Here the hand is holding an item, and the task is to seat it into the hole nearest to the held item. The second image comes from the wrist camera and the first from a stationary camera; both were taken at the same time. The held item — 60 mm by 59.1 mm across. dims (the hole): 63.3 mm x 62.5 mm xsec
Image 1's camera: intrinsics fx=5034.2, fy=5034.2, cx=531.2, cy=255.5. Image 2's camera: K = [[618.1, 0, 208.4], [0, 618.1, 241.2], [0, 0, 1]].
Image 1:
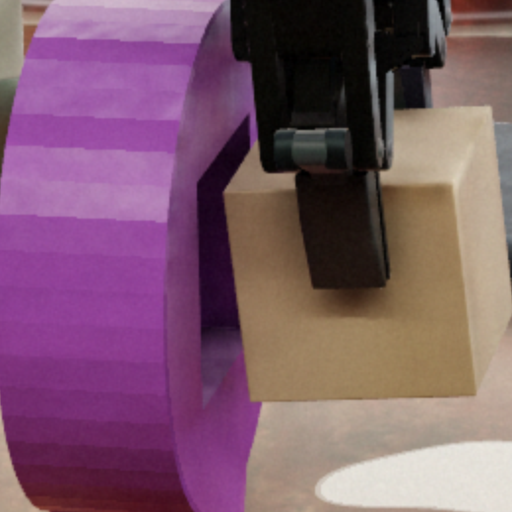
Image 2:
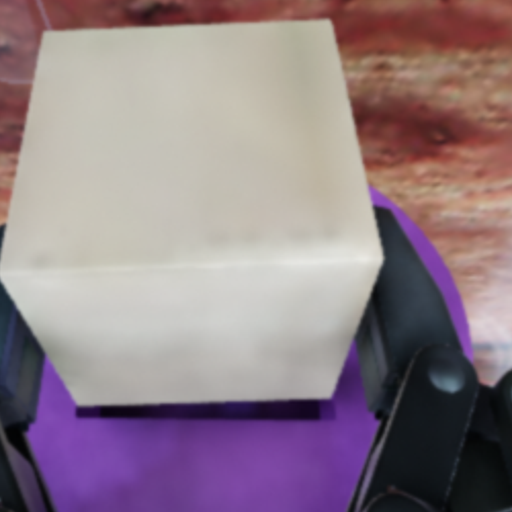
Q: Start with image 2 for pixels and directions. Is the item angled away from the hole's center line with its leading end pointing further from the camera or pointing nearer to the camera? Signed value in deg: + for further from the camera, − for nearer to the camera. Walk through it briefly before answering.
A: Leading end at (201, 293)
50 mm back along its center line: (191, 165)
If it were straight, that would be at (190, 149)
The difference has a component of 15.8 px nearer to the camera
At about 3.5 px/mm, that's 15.8 / 3.5 = 4.5 mm
Its rear end leans asin(4.5 / 50) = 5° that way, so its leading end points further from the camera
=> 5
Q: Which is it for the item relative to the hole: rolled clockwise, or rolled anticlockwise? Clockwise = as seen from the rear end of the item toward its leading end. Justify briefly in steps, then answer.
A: Across its leading end, its midline runs from (86, 297) to (316, 289)
Matched to the hole, that would run from (87, 292) to (316, 293)
So it's rolled about 3° anticlockwise
=> anticlockwise
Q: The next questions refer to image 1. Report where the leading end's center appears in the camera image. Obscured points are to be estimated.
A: (260, 256)
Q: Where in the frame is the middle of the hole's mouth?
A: (226, 259)
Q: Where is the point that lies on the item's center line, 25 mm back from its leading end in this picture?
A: (352, 253)
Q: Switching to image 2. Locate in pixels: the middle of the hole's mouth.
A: (207, 309)
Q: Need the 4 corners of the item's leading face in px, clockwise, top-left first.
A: (95, 207), (303, 199), (331, 399), (75, 407)
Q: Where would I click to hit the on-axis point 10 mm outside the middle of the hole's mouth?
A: (205, 288)
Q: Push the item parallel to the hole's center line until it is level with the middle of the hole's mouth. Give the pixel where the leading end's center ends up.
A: (202, 311)
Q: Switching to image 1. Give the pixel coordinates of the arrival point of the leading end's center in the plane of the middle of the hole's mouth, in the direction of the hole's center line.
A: (227, 255)
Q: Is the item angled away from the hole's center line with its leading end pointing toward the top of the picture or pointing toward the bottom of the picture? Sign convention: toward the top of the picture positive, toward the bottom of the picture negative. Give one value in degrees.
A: -5
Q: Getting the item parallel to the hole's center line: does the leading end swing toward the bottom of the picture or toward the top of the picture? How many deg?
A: 5 degrees up
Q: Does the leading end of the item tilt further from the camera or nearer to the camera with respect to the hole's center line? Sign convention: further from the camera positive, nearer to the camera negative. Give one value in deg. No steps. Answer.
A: 2
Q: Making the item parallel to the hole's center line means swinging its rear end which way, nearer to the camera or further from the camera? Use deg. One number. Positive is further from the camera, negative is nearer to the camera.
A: 2
